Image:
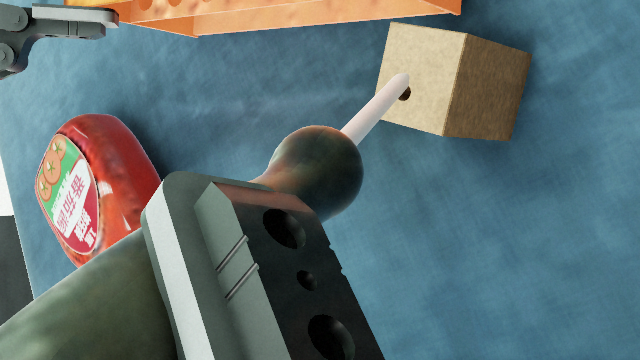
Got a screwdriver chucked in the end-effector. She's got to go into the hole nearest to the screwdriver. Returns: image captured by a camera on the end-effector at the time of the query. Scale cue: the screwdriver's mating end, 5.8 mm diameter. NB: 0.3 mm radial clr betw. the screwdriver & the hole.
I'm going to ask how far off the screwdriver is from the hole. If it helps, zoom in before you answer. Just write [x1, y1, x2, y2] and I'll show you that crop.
[280, 0, 440, 160]
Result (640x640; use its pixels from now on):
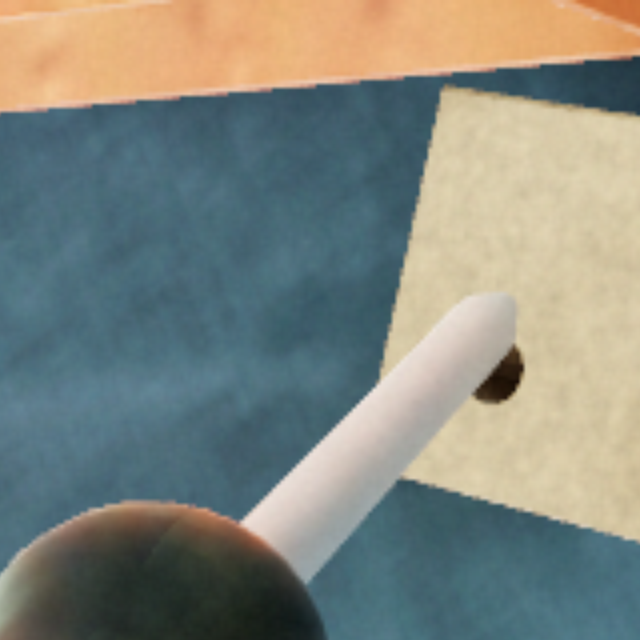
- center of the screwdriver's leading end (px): (502, 307)
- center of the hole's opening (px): (493, 370)
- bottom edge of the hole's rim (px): (487, 405)
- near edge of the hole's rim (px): (523, 375)
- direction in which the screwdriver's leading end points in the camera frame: [0.34, -0.38, 0.86]
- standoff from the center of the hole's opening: 13.3 mm
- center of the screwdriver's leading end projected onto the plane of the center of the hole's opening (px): (585, 322)
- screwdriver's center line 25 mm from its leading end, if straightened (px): (326, 273)
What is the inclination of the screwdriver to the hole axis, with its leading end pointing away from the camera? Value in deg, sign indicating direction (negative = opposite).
+23
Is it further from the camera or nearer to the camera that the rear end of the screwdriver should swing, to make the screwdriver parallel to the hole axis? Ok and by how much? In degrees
23 degrees further
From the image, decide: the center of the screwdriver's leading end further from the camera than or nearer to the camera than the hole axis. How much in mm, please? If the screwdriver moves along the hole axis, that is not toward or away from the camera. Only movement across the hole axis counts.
8.6 mm nearer
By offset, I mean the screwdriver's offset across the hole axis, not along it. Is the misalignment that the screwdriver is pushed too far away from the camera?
No
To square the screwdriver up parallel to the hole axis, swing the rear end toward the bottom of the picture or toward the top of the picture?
up
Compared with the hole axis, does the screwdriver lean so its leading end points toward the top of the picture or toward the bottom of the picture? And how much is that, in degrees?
17 degrees up
